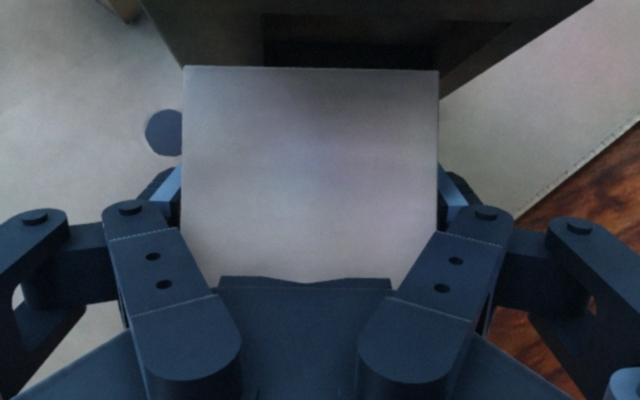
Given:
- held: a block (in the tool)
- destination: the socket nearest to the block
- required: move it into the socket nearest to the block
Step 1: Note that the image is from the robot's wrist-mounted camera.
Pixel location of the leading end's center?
[312, 94]
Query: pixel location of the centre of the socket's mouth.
[365, 57]
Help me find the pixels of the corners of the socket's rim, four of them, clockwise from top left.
[260, 12], [514, 22], [432, 85], [264, 81]
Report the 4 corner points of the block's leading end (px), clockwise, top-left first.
[182, 64], [440, 69], [398, 114], [229, 111]
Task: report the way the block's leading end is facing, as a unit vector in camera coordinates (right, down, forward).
[0.02, -1.00, 0.00]
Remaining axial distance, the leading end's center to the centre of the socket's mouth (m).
0.011 m
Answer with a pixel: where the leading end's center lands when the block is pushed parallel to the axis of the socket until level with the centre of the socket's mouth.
[313, 56]
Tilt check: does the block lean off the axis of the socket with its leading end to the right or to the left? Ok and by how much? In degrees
right, 1°
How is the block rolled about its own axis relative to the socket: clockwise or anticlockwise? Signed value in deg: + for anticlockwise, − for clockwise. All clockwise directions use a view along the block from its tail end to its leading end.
5
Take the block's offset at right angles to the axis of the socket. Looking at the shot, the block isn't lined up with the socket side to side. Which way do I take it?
Right
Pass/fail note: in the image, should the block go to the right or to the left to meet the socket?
To the right
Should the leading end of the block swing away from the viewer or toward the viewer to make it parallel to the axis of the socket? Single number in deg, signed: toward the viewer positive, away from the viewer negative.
-1
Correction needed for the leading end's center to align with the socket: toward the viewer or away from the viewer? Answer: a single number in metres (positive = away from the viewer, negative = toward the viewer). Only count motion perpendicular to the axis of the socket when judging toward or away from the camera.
0.001
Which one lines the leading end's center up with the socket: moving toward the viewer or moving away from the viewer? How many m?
away, 0.001 m
